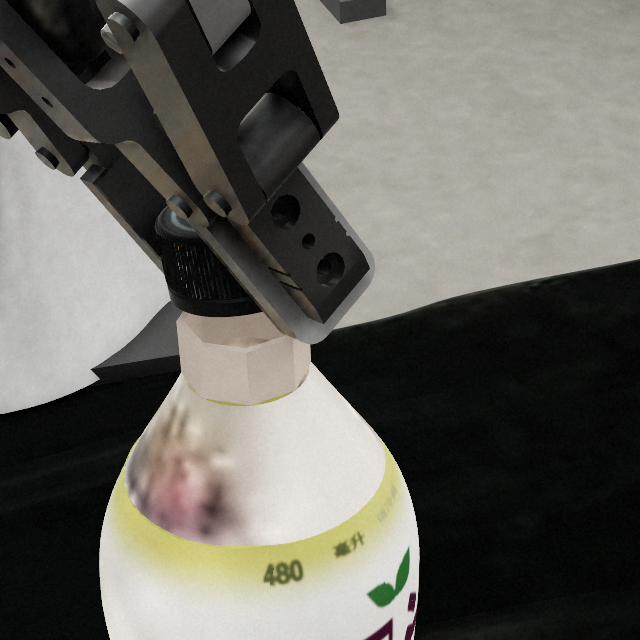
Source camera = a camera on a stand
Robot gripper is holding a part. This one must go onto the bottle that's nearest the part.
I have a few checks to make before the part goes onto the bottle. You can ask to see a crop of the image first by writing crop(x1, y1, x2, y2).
crop(100, 150, 390, 440)
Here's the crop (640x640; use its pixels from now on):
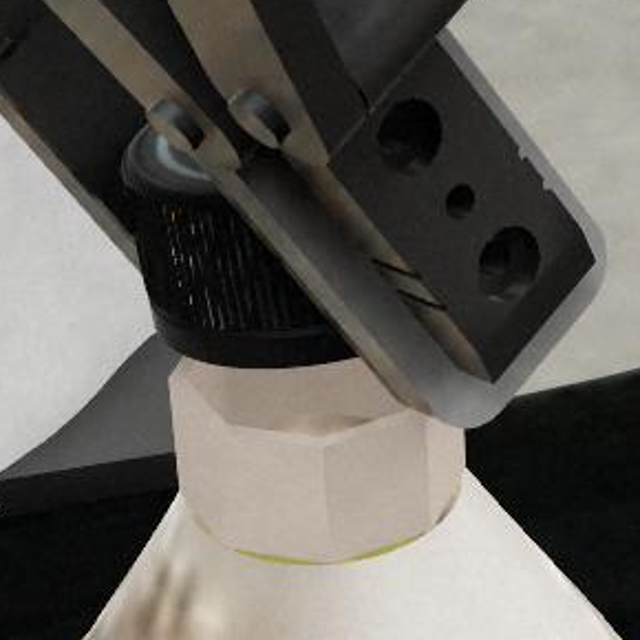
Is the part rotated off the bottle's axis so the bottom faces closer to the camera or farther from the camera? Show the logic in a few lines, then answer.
If it were straight, the part would be seen about 58° from end-on
It's seen about 66° from end-on
Its top leans 66 - 58 = 8° farther from the camera, so its bottom points closer to the camera
Answer: closer
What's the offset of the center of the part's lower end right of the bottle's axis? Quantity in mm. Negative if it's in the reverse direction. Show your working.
Bottom at (328, 289), bottle at (313, 365)
Gap along the axis ≈ 6.3 mm
Pushed straight on, it lands at (333, 347)
Its miss has a component of 20.6 px right
Scale that way ≈ 11.19 px/mm
Offset = 20.6 / 11.19 = 1.8 mm
Answer: +1.8
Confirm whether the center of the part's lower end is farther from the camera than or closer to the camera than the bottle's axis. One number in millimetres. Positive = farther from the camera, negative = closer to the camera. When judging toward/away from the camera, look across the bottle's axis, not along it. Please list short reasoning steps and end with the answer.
Bottom at (328, 289), bottle at (313, 365)
Gap along the axis ≈ 6.3 mm
Pushed straight on, it lands at (333, 347)
Its miss has a component of 16.2 px farther from the camera
Scale that way ≈ 6.09 px/mm
Offset = 16.2 / 6.09 = 2.7 mm
Answer: +2.7
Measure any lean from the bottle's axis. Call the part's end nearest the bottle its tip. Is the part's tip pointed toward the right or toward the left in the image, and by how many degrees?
Toward the right, 7°
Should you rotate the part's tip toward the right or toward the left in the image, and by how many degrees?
Toward the left, 7°
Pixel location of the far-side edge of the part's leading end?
(325, 219)
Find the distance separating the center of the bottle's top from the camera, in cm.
37.3 cm
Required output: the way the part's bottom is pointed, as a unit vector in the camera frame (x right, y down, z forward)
[0.17, 0.89, 0.43]
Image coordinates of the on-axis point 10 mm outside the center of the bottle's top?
(306, 270)
